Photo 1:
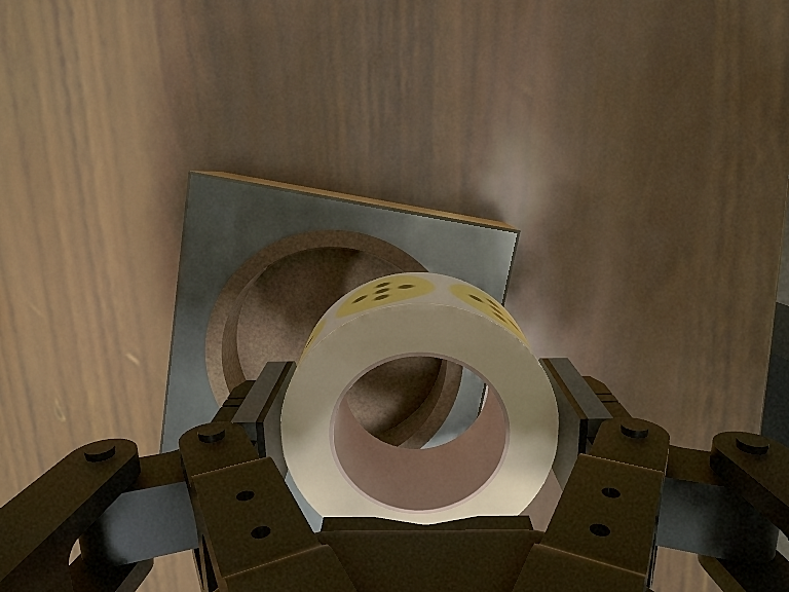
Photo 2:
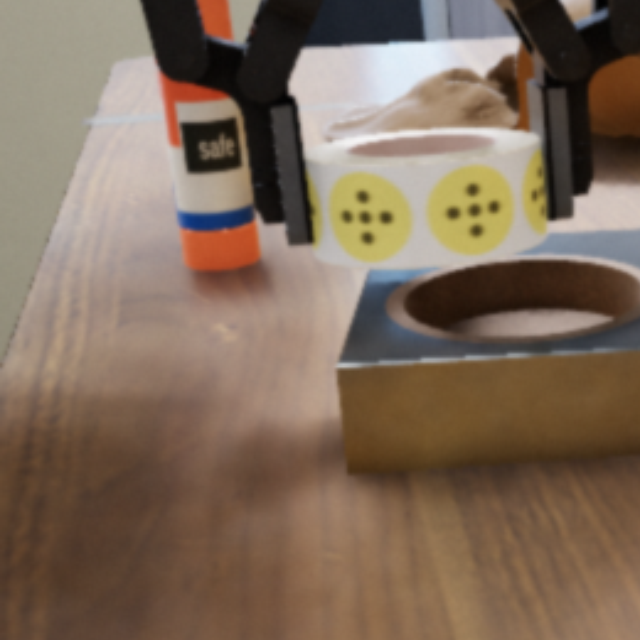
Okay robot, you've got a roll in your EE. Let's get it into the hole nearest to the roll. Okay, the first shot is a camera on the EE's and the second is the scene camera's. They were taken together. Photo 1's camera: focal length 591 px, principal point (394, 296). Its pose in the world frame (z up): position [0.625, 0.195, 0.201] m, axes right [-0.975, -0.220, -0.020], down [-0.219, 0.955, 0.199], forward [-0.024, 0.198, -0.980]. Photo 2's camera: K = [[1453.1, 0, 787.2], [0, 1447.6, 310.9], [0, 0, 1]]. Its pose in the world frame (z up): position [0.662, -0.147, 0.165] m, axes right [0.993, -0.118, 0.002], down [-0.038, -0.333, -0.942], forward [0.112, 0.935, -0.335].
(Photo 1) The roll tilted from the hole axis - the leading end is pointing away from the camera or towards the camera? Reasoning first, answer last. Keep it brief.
If it were straight, the roll would be seen about 20° from end-on
It's seen about 25° from end-on
Its back end leans 25 - 20 = 5° away from the camera, so its leading end points towards the camera
=> Towards

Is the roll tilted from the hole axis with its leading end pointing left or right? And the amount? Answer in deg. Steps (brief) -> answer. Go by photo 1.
Leading end at (416, 384)
20 mm back along its center line: (418, 420)
If it were straight, that would be at (417, 414)
The difference has a component of 2.0 px right
At about 4.19 px/mm, that's 2.0 / 4.19 = 0.5 mm
Its back end leans asin(0.5 / 20) = 1° that way, so its leading end points left
=> Left, 1°

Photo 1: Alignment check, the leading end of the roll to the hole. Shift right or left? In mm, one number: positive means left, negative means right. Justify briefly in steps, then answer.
Leading end at (416, 384), hole at (333, 359)
Gap along the axis ≈ 17.6 mm
Pushed straight in, it lands at (415, 364)
Its miss has a component of 81.2 px right
Scale that way ≈ 3.33 px/mm
Offset = 81.2 / 3.33 = 24.4 mm
=> +24.4
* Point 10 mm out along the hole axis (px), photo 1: (329, 370)
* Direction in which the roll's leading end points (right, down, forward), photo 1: [0.01, -0.28, 0.96]
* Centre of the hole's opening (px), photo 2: (525, 295)
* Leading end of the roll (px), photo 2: (433, 243)
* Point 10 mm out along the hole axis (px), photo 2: (523, 261)
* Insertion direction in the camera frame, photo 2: [0.00, 0.94, 0.34]
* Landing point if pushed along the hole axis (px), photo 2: (438, 302)

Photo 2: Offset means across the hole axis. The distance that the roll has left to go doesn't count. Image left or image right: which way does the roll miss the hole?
Image left

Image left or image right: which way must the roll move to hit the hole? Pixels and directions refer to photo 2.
Image right
